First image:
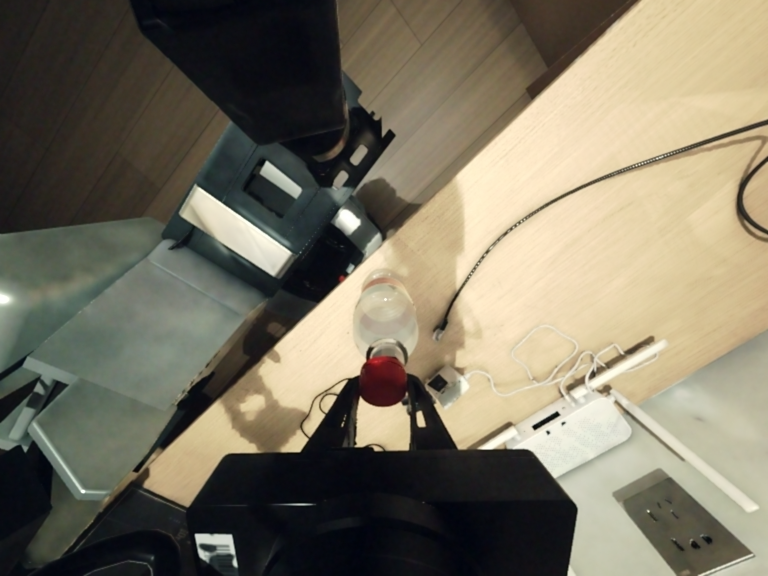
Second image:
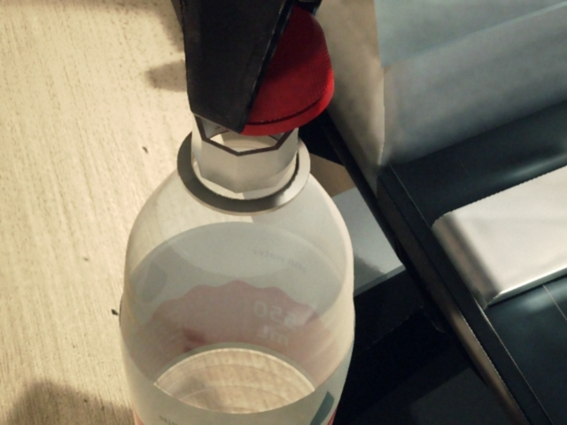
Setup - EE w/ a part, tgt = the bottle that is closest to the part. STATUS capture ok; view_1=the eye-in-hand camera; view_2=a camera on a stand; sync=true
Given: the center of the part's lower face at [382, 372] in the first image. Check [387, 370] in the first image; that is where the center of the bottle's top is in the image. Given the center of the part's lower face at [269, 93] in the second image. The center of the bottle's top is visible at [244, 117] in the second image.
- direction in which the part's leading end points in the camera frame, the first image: [-0.01, -0.52, 0.85]

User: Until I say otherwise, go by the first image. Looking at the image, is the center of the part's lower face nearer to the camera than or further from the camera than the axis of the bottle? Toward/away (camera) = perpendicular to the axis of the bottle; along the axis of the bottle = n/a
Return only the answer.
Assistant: nearer

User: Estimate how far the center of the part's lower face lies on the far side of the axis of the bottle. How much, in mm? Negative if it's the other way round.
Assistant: -4.8
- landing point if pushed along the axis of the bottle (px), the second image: [268, 114]
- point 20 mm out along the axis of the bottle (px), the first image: [388, 391]
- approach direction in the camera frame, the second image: [-0.04, 0.64, 0.77]
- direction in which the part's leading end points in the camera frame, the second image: [0.16, 0.72, 0.68]
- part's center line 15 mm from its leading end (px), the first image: [382, 392]
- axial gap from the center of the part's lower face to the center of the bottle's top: 7.3 mm
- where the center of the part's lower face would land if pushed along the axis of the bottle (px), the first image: [382, 365]

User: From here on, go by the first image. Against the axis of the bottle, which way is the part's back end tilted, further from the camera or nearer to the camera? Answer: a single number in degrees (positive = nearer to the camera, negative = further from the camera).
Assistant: -13

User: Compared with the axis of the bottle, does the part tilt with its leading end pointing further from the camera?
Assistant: no

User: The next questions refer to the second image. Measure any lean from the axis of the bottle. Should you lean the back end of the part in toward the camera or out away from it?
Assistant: toward

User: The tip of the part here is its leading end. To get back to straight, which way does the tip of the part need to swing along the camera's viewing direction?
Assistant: Away from the camera
